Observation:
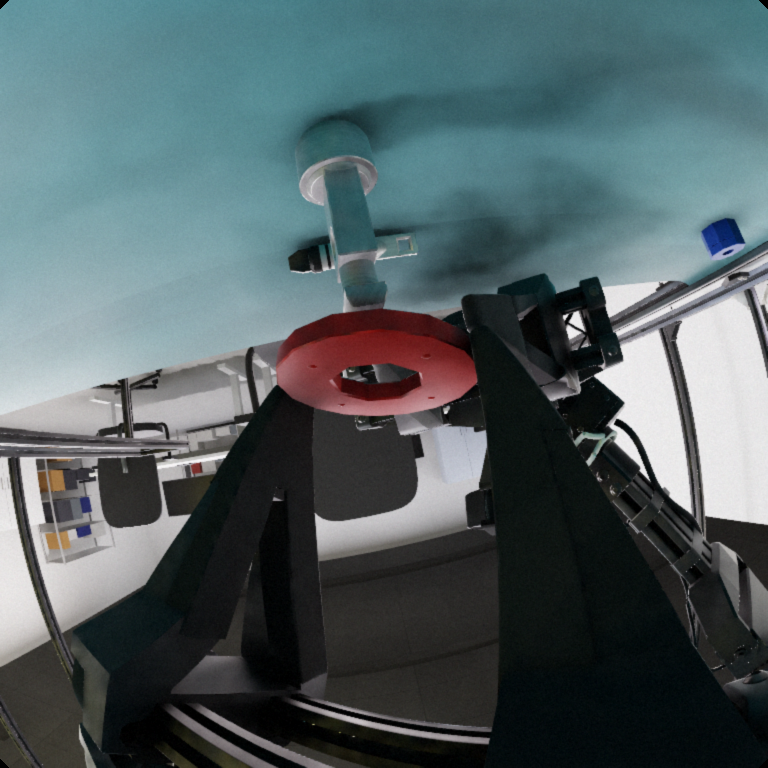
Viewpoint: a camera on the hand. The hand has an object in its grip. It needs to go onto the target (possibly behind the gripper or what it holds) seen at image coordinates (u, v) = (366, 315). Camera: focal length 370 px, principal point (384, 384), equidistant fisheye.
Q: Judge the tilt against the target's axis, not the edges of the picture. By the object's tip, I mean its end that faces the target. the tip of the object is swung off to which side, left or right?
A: right
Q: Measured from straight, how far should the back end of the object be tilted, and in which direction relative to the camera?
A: 15°, away from the camera
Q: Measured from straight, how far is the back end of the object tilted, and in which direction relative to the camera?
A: 15°, toward the camera
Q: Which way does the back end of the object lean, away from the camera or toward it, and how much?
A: Toward the camera, 15 degrees.
